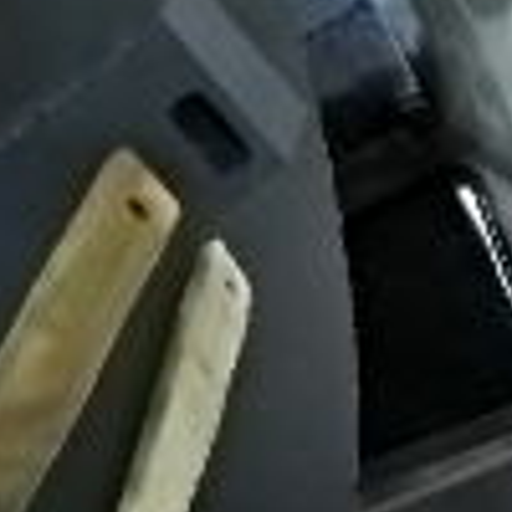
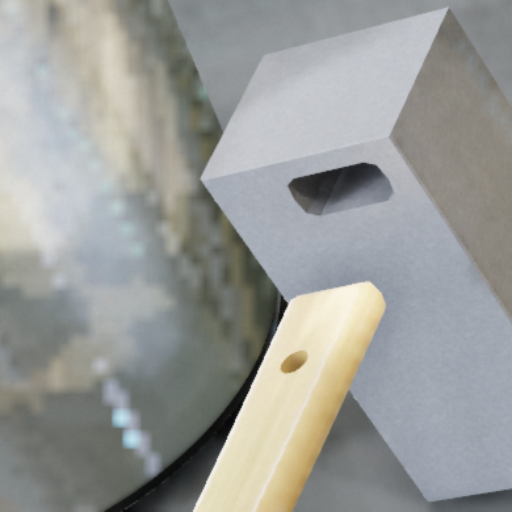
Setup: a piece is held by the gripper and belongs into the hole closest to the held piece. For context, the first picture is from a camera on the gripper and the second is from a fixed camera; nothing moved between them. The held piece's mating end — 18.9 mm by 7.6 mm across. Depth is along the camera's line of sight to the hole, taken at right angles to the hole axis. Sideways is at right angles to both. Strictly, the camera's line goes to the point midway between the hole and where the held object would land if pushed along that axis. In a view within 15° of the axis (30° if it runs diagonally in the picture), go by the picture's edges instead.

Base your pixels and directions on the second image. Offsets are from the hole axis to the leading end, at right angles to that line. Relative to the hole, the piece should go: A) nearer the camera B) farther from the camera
A
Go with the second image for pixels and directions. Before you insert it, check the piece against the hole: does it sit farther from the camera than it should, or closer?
Farther
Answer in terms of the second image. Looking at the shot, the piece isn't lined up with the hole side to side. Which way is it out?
Right
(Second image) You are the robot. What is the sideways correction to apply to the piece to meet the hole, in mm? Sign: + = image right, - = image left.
-8.1 mm
